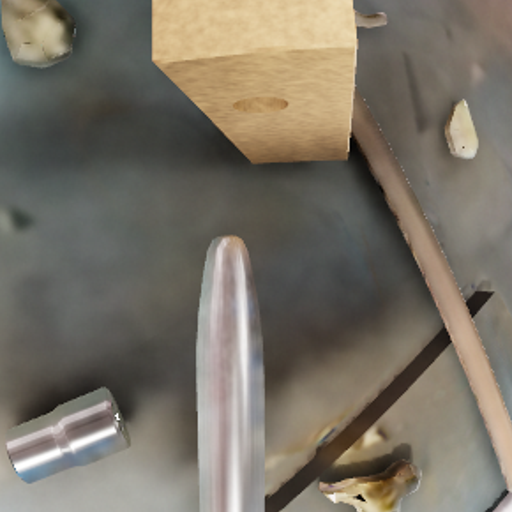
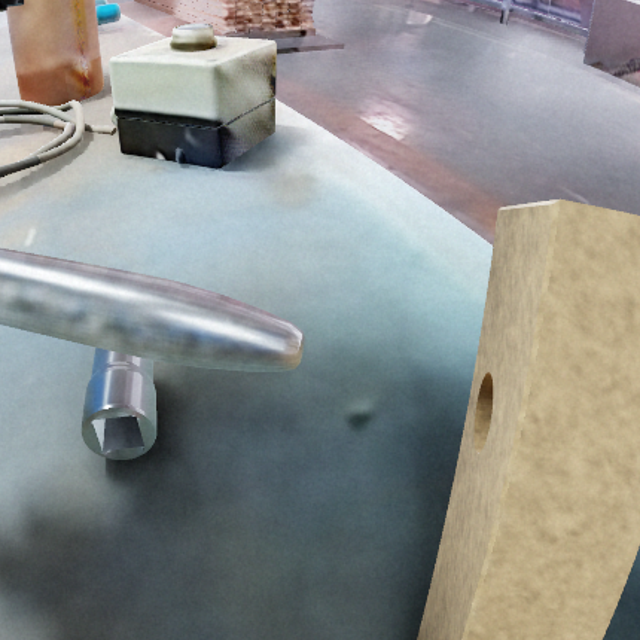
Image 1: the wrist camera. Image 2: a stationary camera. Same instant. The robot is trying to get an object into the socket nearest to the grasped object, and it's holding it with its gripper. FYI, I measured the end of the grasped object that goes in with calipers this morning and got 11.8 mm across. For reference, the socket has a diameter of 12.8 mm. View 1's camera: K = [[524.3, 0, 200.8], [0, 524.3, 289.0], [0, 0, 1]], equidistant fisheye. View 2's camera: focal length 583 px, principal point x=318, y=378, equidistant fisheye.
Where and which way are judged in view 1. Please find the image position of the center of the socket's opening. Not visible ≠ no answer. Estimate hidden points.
x=260, y=105
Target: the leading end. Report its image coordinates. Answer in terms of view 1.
x=227, y=237
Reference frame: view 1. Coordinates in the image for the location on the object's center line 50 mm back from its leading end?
x=229, y=464
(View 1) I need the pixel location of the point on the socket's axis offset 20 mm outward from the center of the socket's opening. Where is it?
x=264, y=191
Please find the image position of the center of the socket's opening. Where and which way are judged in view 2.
x=483, y=412
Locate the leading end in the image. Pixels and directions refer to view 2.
x=302, y=350
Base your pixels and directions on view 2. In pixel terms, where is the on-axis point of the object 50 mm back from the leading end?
x=42, y=295
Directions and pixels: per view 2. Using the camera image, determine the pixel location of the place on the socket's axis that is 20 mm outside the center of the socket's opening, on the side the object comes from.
x=357, y=396
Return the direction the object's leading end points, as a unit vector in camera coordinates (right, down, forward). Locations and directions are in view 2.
[0.97, 0.22, -0.04]
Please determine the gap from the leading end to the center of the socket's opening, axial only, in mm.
30.2 mm
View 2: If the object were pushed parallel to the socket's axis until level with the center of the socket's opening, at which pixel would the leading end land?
x=480, y=373
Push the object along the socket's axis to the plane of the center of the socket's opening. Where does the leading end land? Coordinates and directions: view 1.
x=223, y=102
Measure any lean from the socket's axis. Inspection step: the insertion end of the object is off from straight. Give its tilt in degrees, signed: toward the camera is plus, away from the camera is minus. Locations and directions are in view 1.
-6°
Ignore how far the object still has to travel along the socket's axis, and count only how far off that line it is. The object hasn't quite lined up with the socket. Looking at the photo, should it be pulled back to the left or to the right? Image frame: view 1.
It should be pulled back to the right.
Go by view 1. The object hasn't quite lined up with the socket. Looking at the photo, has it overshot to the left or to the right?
It has overshot to the left.
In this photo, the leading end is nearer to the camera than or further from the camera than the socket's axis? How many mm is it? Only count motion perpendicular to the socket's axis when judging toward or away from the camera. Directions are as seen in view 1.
Nearer, 3.0 mm
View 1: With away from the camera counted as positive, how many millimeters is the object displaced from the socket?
-3.0 mm
